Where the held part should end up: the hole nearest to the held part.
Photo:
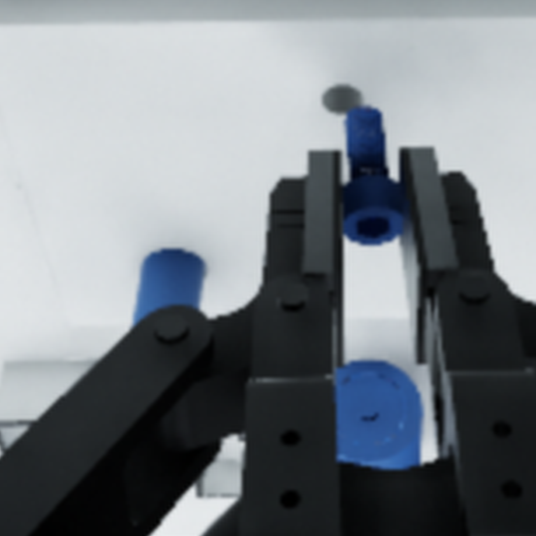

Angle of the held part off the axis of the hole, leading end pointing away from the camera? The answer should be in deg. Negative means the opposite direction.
-3

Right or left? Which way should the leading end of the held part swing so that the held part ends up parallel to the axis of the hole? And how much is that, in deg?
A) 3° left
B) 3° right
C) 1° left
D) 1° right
B

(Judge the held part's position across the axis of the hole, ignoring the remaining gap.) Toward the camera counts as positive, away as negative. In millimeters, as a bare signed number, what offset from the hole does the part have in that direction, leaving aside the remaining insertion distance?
2.3

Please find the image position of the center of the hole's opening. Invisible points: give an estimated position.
(342, 100)

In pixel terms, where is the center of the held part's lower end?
(363, 117)

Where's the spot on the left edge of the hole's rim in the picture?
(321, 100)

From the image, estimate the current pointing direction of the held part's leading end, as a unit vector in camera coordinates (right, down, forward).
[-0.08, -0.69, 0.72]

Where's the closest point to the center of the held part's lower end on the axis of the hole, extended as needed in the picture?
(342, 125)

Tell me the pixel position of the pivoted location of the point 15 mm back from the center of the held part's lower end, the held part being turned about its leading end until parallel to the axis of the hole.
(365, 170)

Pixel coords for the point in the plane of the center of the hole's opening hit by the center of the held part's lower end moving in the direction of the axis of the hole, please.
(362, 92)

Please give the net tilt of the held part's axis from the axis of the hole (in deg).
4
